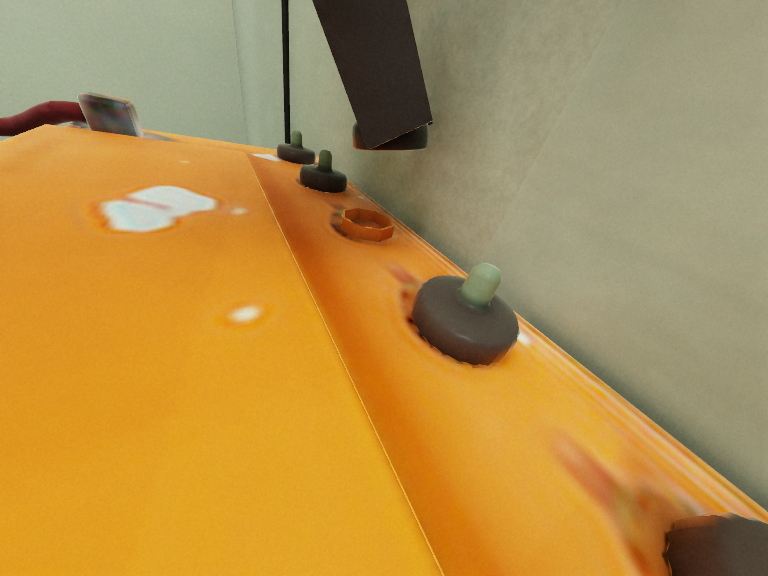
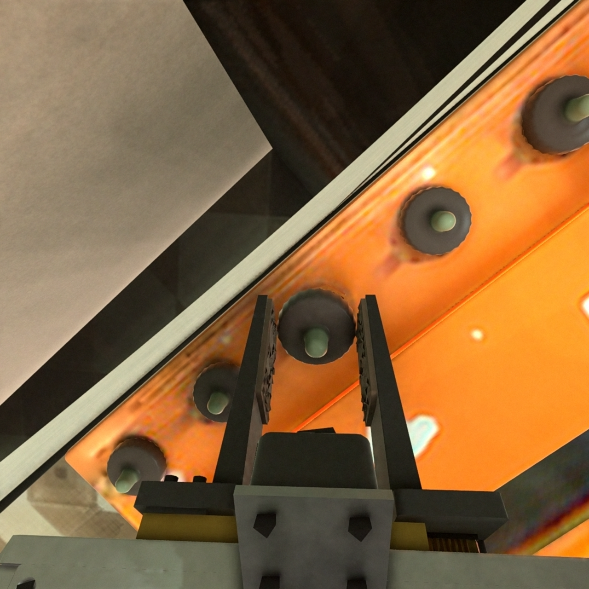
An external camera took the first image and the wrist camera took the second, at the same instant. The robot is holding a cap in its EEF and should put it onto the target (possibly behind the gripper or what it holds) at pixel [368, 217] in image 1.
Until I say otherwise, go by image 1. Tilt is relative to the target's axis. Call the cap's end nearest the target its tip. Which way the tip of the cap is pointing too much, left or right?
It points too much to the right.
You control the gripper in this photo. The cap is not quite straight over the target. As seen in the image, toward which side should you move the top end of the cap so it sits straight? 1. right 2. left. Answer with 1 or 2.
1
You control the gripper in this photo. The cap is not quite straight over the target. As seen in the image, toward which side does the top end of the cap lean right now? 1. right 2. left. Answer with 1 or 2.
2
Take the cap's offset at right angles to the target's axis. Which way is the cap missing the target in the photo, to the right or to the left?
It's missing it to the right.
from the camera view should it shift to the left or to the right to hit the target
to the left
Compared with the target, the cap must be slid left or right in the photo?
Left
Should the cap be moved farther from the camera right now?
No
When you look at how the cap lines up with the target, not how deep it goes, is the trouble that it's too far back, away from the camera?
Yes
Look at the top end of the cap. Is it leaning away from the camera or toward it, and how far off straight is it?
Away from the camera, 2 degrees
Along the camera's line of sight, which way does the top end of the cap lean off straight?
Away from the camera
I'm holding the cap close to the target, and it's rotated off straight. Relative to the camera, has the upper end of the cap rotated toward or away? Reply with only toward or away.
away
